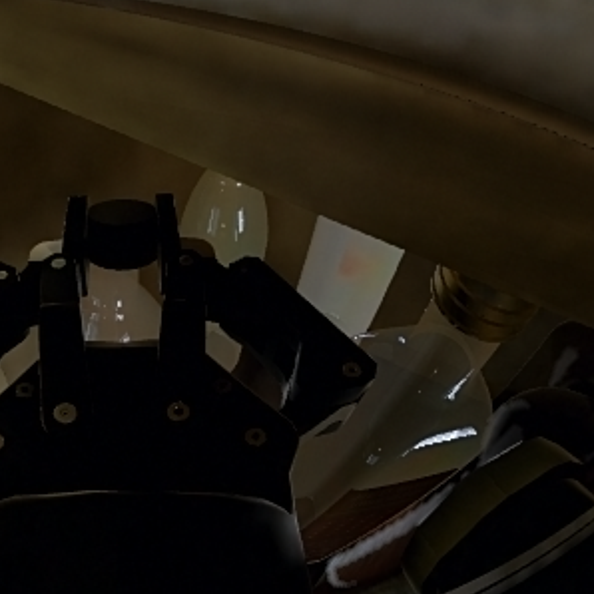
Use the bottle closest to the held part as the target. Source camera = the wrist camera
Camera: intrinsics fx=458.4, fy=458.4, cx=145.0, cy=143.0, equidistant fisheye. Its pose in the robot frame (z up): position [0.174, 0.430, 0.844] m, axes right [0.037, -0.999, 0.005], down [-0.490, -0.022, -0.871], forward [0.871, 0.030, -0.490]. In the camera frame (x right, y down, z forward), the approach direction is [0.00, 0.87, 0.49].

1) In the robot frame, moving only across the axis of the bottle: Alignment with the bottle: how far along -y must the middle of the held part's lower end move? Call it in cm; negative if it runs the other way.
-0.62
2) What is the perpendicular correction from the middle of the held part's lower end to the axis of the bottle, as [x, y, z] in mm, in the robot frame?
[-0.9, 6.2, 0.0]
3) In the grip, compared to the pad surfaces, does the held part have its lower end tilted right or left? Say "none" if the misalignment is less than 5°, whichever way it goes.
none
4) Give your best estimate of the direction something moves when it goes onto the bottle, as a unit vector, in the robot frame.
[0.00, 0.00, -1.00]
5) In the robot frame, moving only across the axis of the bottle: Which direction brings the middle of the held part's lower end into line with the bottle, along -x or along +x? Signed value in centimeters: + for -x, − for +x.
0.09
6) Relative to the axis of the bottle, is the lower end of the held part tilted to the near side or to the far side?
near side
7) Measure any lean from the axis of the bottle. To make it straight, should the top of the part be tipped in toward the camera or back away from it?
It should be tipped 16 degrees in toward the camera.
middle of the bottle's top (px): (108,263)
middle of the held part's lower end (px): (123,253)
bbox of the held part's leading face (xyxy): [87, 238, 159, 270]
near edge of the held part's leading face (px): (124,270)
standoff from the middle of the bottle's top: 0.50 cm
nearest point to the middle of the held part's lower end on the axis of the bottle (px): (107,254)
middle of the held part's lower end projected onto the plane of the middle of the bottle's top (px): (123,262)
